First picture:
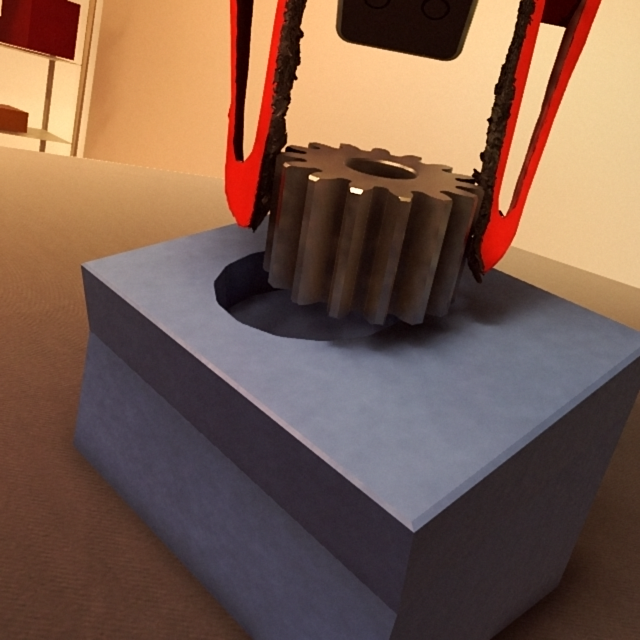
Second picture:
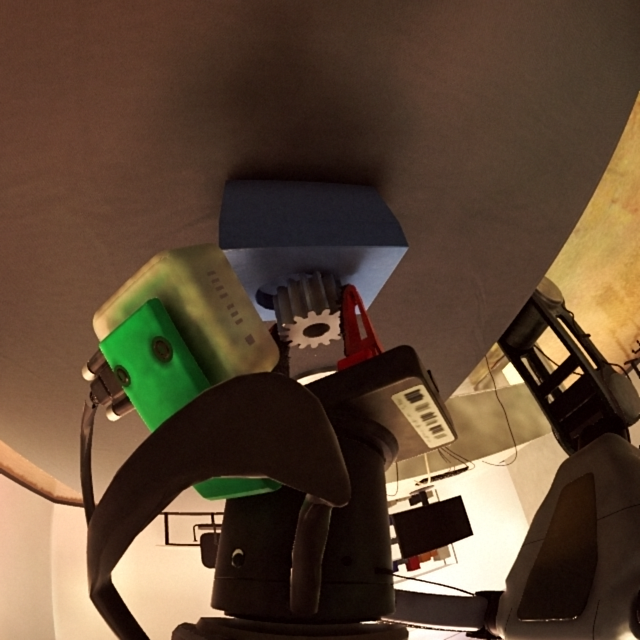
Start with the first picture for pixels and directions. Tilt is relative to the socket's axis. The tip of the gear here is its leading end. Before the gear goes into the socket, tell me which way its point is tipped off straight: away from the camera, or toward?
Toward

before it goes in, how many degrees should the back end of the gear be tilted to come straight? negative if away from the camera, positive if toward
+4.6°

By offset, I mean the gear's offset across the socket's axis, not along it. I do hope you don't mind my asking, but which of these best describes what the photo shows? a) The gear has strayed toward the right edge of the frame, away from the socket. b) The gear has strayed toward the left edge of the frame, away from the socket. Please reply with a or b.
a

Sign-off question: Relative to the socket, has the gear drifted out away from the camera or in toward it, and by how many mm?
In toward the camera, 2 mm

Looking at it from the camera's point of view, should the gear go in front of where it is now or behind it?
behind

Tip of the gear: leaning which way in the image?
Left

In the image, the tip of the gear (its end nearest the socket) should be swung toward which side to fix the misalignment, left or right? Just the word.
right

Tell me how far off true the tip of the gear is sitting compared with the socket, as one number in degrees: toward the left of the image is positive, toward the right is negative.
4.7°
